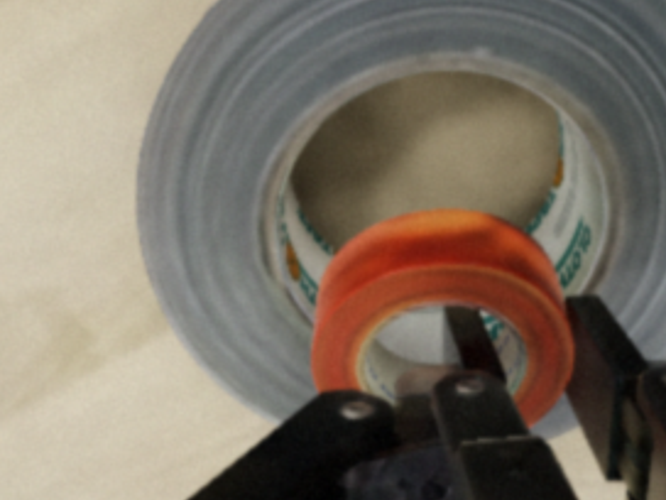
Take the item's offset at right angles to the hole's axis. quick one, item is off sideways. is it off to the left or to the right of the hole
to the left
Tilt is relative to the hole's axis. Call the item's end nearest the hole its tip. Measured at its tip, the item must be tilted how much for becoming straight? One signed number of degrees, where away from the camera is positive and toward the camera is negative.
+5.4°
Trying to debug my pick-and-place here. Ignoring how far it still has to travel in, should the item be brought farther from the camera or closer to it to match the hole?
Closer
